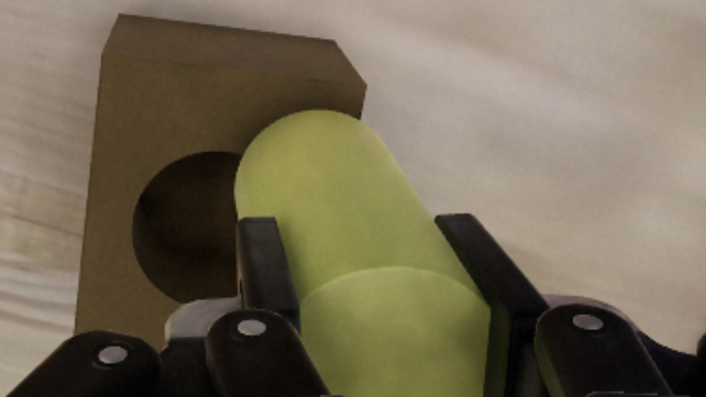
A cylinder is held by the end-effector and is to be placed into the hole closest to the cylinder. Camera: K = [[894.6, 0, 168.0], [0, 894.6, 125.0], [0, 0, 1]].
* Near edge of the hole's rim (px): [199, 152]
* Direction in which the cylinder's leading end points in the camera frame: [0.02, -0.31, 0.95]
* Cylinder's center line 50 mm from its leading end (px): [353, 294]
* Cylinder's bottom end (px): [314, 188]
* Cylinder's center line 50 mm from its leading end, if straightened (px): [350, 290]
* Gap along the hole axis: 3.3 mm
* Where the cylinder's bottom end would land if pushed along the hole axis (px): [312, 183]
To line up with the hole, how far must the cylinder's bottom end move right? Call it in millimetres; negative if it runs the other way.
-24.8
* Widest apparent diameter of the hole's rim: 171 px
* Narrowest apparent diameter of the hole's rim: 158 px
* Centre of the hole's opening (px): [216, 233]
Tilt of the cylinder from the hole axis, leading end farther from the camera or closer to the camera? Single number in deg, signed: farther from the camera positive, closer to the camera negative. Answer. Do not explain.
-1
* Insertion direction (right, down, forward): [0.03, -0.30, 0.95]
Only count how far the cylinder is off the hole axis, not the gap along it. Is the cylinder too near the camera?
Yes
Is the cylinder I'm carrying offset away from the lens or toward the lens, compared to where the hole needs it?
It's offset toward the lens.
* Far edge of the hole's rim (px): [232, 309]
